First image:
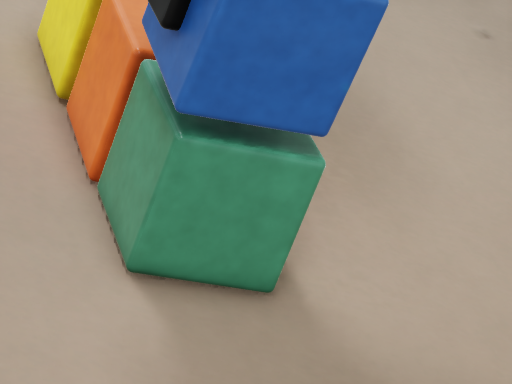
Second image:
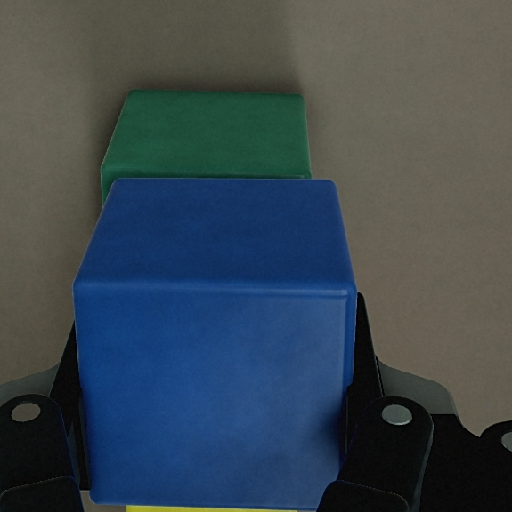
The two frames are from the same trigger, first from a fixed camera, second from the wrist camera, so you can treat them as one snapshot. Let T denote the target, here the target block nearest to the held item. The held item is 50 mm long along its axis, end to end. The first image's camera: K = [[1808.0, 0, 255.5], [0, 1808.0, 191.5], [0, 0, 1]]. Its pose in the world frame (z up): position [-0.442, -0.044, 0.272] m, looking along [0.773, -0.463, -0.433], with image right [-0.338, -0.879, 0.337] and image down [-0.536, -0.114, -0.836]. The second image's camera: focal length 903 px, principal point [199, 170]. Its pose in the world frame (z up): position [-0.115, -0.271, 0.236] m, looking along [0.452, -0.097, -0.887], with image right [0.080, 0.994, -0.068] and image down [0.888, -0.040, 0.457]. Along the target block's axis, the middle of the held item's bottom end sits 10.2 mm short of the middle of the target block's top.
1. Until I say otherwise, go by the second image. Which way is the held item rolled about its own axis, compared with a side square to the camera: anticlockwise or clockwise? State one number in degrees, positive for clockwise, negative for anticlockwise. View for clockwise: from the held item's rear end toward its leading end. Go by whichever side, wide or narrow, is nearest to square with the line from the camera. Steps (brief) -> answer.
Across its leading end, its midline runs from [118, 272] to [331, 275]
Square to the camera, that would run from [118, 265] to [331, 283]
So it's rolled about 4° anticlockwise
Answer: -4
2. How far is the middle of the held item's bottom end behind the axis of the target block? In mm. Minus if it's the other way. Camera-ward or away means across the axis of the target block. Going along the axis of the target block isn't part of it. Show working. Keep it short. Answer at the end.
The second image: leading end at [224, 274], target block at [204, 260]
The first image: leading end at [231, 80], target block at [234, 108]
Let g be the gap along the axis, d the offset away from the second image's camera, and s the offset to the right in the second image
s ≈ 5.1 mm
In the second image it looks 2.8 mm out along the axis: 0.55 g + 0.84 d - 0.02 s = 2.8
In the first image it looks 7.4 mm out along the axis: 0.92 g + 0.37 d - 0.14 s = 7.4
Solving: g = 10.1 mm, d = -3.1 mm
Answer: -3.1
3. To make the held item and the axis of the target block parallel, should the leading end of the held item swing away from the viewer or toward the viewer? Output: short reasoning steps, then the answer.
If it were straight, the held item would be seen about 34° from end-on
It's seen about 28° from end-on
Its rear end leans 34 - 28 = 6° toward the viewer, so its leading end points away from the viewer
Answer: Toward
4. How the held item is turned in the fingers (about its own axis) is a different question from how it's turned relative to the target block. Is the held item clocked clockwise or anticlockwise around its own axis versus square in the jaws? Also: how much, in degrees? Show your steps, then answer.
Across its leading end, its midline runs from [118, 272] to [331, 275]
Square in the fingers, that would run from [119, 275] to [331, 273]
So it's rolled about 1° clockwise
Answer: Clockwise, 1°
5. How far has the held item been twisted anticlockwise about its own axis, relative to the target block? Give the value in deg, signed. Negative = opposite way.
1
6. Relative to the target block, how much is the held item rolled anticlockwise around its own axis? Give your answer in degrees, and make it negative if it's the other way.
1
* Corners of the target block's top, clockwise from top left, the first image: [142, 55], [283, 84], [329, 162], [178, 134]
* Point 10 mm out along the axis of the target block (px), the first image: [244, 80]
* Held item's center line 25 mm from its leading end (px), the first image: [261, 11]
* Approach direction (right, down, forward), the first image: [-0.34, 0.84, 0.43]
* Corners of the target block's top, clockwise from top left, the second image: [98, 166], [311, 173], [300, 345], [108, 337]
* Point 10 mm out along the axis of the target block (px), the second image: [201, 283]
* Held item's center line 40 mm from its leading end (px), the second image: [216, 374]
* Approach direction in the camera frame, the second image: [0.07, -0.46, 0.89]
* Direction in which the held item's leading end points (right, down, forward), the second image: [0.06, -0.37, 0.93]
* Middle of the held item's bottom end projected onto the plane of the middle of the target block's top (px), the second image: [226, 250]
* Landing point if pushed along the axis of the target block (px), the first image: [220, 109]
